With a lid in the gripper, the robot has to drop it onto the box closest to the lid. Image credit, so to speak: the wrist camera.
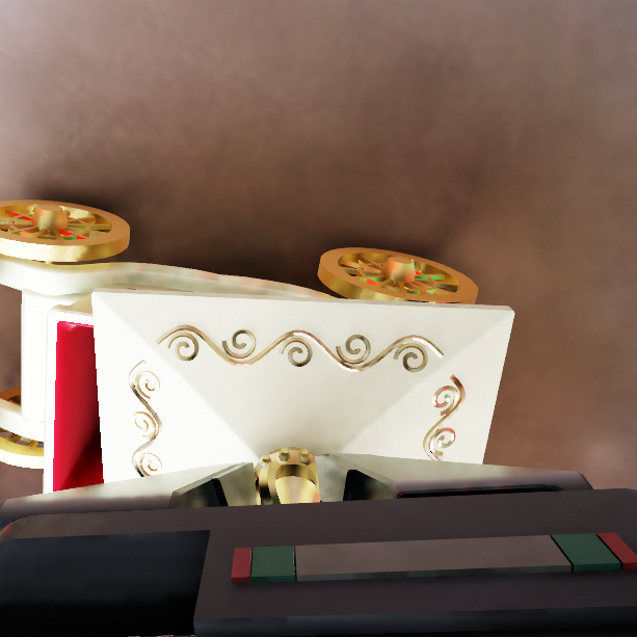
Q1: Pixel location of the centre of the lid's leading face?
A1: [290, 435]
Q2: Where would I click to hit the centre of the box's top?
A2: [195, 436]
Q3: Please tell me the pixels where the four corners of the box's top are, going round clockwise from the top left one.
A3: [47, 306], [372, 355], [322, 548], [41, 507]
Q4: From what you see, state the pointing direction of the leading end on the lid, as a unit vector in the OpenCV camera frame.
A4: [0.06, -0.44, 0.90]
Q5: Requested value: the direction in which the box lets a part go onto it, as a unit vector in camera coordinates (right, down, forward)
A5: [0.05, -0.45, 0.89]
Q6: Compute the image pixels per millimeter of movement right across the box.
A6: 3.4
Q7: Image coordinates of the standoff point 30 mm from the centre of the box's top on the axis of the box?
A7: [184, 497]
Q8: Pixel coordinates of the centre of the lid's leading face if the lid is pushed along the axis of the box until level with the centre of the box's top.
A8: [288, 398]
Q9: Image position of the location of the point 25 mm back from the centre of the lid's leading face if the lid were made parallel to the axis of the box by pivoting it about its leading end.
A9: [293, 492]
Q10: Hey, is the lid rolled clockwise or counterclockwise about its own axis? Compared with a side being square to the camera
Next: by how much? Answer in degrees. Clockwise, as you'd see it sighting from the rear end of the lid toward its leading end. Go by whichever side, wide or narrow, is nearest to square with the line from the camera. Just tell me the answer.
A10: Clockwise, 4.8 deg
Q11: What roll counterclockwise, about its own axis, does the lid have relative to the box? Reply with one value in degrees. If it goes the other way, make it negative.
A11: +6.8
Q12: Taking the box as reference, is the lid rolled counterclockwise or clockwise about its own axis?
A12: Counterclockwise
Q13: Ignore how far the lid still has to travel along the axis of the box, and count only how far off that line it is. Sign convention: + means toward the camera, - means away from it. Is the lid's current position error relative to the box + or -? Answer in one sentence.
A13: The error is +.
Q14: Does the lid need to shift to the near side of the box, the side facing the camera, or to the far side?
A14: far
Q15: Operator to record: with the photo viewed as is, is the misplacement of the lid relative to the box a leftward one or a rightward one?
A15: Rightward
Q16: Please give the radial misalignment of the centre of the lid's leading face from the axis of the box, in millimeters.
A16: 29.9 mm
